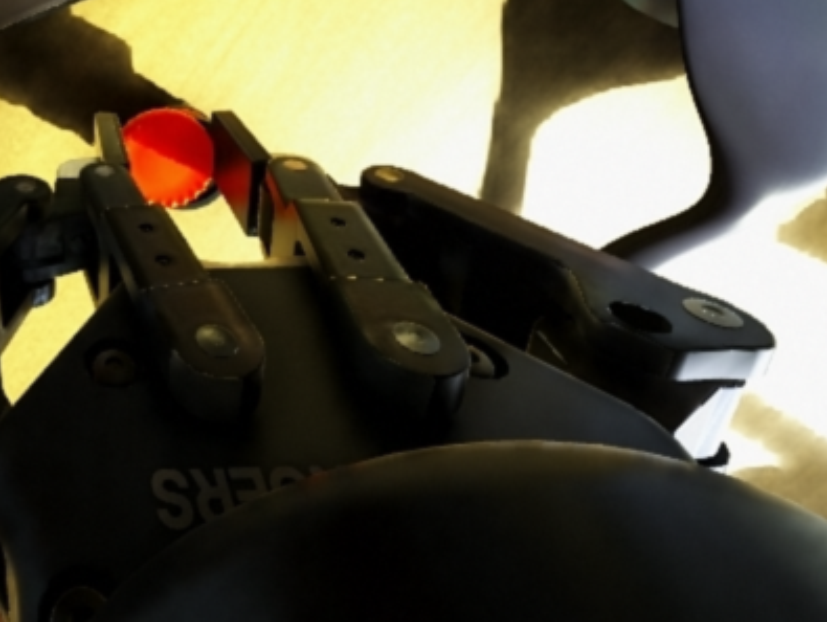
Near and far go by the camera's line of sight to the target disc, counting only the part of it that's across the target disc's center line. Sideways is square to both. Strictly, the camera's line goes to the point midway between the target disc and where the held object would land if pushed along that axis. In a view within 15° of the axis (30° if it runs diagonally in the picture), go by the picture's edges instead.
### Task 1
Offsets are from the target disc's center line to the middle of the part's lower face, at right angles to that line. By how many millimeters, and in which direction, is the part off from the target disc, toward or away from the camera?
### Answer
8.0 mm toward the camera
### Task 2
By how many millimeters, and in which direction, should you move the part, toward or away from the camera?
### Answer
8.0 mm away from the camera
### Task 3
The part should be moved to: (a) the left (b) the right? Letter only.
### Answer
b
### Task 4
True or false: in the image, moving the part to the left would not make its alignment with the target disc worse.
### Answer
False
